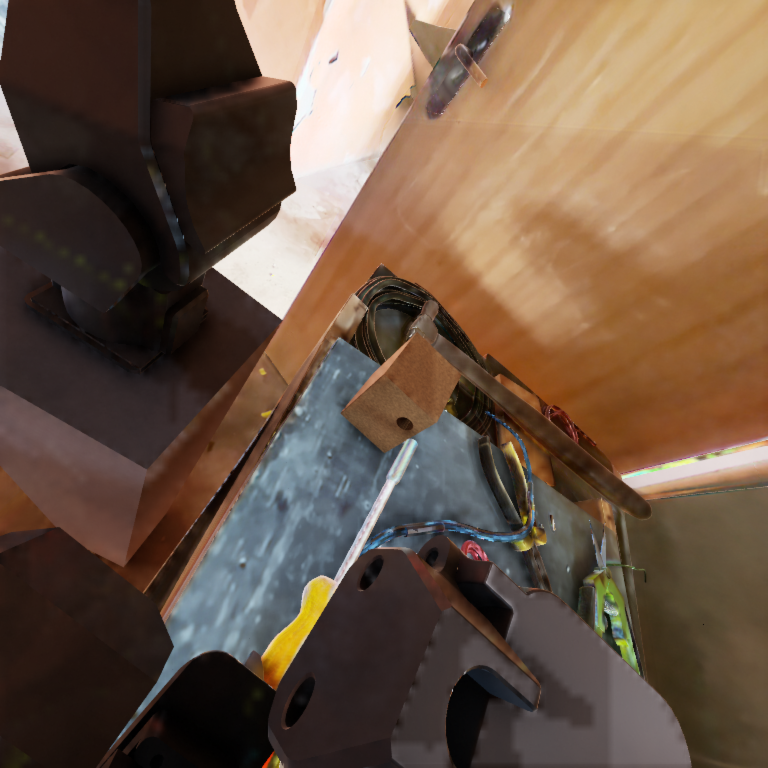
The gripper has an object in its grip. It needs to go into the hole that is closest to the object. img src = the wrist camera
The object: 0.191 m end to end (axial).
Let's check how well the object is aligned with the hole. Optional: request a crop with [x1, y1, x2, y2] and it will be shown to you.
[350, 390, 450, 490]
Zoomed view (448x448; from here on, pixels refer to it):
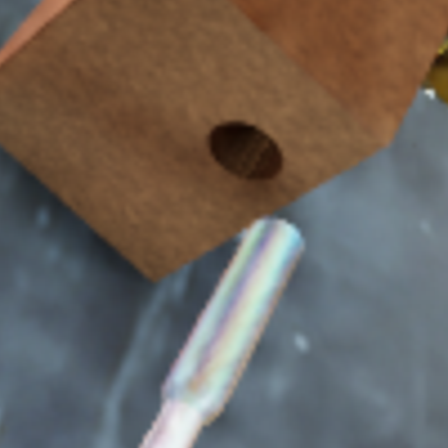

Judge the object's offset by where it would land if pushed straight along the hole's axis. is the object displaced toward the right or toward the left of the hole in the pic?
toward the right

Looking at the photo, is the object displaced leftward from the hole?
No

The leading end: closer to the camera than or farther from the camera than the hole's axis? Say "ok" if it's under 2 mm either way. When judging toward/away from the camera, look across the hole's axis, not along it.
farther

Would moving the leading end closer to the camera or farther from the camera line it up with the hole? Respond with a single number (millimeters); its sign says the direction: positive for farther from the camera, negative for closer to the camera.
-4.5

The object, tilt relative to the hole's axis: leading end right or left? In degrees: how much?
0°

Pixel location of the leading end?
x=278, y=235

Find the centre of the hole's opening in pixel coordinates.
x=245, y=151

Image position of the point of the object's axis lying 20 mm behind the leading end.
x=223, y=334

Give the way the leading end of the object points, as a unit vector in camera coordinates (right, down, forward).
[0.44, -0.58, 0.68]

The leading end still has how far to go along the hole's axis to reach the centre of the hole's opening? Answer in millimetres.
7.1 mm

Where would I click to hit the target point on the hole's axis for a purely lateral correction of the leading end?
x=226, y=183

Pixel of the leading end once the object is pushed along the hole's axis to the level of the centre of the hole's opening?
x=295, y=203
